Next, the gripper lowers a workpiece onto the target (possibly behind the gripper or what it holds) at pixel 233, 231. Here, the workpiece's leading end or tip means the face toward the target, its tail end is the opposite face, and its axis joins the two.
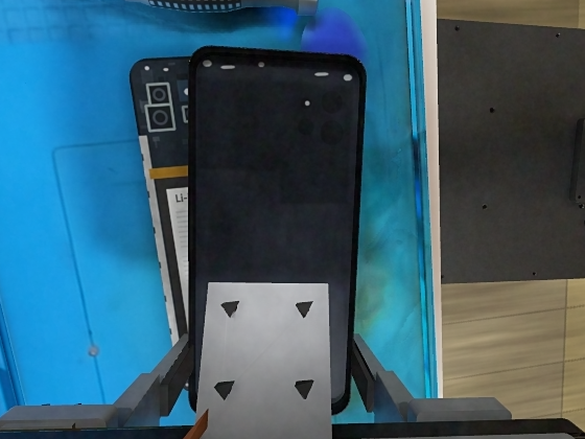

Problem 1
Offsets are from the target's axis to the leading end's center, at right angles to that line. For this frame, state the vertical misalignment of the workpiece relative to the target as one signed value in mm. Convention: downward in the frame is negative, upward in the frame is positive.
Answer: -3 mm
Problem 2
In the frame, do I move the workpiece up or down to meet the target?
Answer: up
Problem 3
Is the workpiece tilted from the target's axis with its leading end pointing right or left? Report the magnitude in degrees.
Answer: Right, 4 degrees
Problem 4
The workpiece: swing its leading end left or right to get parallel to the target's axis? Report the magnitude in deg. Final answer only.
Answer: Left, 4 degrees
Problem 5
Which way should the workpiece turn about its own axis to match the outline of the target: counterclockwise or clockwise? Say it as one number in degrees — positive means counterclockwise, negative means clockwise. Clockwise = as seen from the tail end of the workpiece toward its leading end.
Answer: 7
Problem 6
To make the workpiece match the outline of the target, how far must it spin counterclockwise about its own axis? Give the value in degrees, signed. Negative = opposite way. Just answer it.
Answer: 7
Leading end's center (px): [275, 240]
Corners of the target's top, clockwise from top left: [124, 57], [292, 49], [322, 372], [179, 396]
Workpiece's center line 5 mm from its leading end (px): [275, 242]
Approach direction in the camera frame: [-0.13, -0.13, 0.98]
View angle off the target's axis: 10 degrees
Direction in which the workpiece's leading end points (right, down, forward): [-0.07, -0.11, 0.99]
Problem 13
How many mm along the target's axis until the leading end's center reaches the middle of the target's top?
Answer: Unclear when looking along the axis: roughly 3 to 21 mm. A look from the side would settle it.
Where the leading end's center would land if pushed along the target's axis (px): [274, 236]
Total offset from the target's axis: 20 mm
